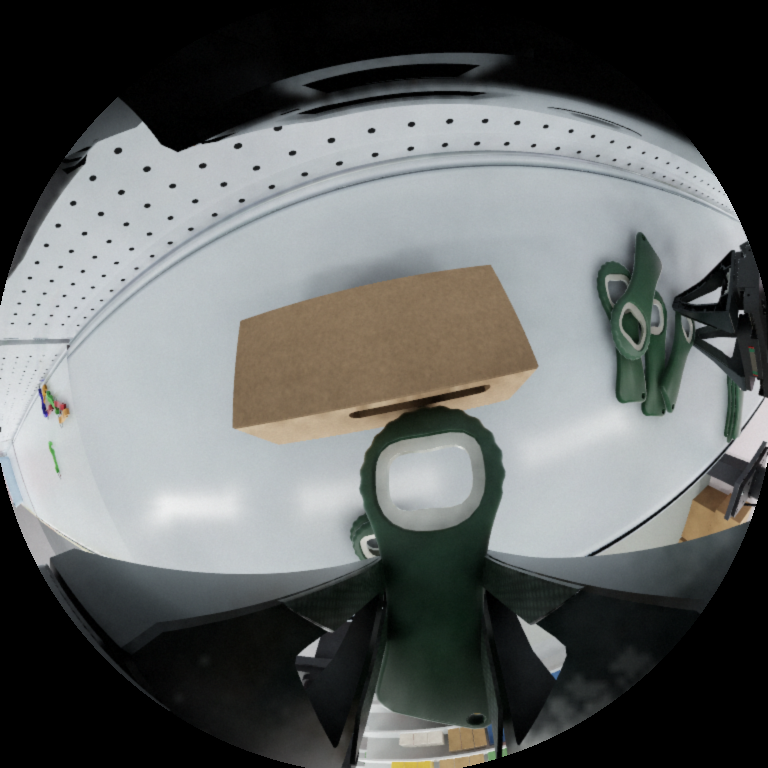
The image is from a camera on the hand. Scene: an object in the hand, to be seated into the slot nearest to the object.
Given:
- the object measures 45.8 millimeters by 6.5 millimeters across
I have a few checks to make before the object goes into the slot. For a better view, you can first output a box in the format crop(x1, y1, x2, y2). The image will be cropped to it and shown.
crop(260, 250, 730, 720)
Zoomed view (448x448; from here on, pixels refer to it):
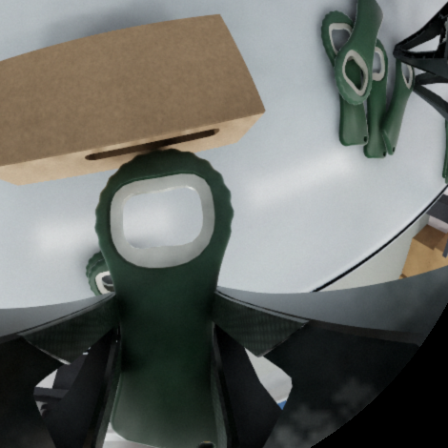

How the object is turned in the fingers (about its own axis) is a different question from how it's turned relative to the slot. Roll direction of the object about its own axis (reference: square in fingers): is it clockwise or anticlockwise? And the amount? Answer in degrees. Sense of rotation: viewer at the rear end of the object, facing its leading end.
anticlockwise, 14 degrees

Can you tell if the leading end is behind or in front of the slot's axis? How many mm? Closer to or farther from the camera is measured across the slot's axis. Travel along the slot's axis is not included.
behind, 4.6 mm

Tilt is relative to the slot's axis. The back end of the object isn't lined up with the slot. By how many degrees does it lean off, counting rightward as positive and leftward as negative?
-5°

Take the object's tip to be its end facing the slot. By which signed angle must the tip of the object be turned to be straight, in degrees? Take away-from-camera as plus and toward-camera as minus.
-12°

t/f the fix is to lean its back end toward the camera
false

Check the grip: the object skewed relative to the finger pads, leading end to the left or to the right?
left

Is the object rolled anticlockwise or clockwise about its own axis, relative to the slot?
anticlockwise

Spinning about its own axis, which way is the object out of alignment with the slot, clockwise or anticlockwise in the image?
It's out anticlockwise.

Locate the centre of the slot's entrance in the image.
x=153, y=145

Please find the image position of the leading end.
x=154, y=150

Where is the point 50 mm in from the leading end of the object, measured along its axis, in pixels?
x=167, y=299

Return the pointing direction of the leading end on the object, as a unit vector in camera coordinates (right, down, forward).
[-0.03, -0.84, 0.55]

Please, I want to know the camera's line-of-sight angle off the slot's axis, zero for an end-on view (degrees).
73 degrees

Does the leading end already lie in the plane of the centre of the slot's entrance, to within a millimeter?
yes

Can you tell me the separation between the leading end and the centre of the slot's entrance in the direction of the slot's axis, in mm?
0.6 mm

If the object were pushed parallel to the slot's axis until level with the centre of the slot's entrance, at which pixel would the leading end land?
x=154, y=148
